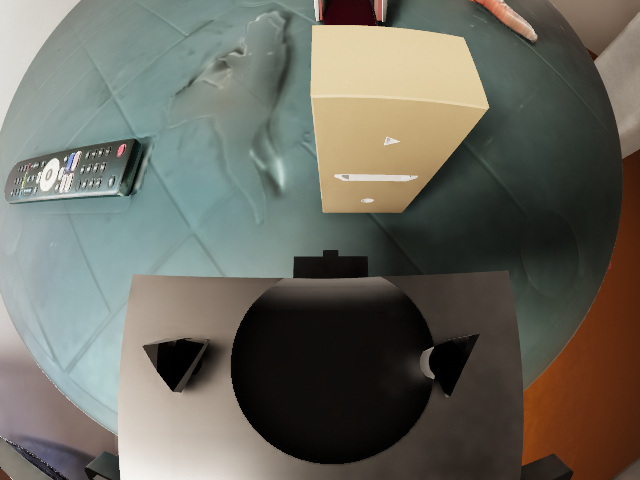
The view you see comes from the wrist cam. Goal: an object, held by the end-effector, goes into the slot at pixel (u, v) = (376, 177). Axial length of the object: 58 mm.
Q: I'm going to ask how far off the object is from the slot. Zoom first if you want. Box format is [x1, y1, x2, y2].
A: [180, 20, 480, 320]
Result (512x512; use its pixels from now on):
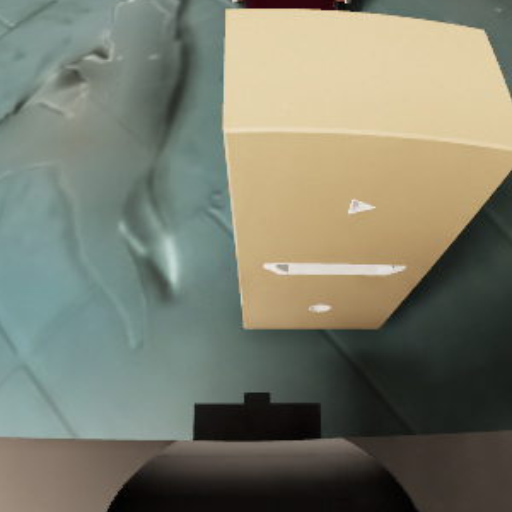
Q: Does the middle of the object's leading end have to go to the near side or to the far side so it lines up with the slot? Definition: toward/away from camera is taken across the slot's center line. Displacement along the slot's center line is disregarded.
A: Far side
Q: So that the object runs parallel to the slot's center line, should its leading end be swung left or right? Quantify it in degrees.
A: 1° right
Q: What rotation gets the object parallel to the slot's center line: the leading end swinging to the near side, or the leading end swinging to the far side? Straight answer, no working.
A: Near side
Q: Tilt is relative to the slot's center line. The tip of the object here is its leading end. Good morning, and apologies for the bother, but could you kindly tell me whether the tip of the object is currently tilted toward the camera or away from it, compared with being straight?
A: Away
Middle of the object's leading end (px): [257, 393]
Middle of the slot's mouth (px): [335, 269]
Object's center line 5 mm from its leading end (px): [257, 414]
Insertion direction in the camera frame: [0.00, -0.98, 0.18]
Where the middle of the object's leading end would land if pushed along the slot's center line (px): [256, 262]
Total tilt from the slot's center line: 10°
